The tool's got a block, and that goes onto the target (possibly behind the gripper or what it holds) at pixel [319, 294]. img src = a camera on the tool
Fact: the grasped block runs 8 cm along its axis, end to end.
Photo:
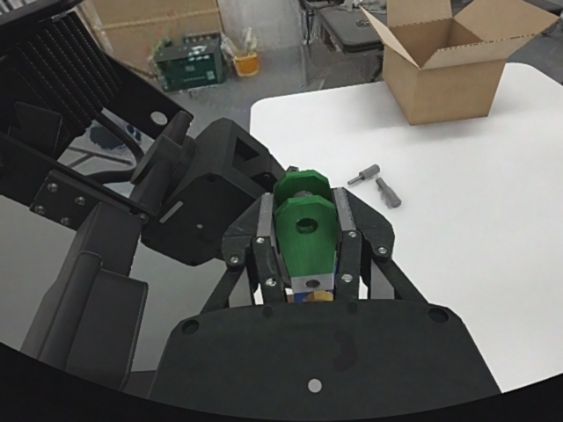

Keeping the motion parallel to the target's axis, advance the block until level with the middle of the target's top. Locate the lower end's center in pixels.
[314, 299]
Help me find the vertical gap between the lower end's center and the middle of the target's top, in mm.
26 mm
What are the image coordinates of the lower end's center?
[311, 278]
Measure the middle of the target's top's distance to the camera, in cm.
24.2 cm
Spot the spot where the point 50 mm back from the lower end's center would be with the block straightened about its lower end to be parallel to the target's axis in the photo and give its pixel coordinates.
[305, 226]
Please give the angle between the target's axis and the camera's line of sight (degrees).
31°
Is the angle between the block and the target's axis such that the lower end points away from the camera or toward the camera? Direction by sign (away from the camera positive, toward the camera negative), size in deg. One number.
0
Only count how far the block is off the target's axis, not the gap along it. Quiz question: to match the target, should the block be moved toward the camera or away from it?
Away from it
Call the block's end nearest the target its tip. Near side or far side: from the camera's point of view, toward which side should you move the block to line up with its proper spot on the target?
Far side
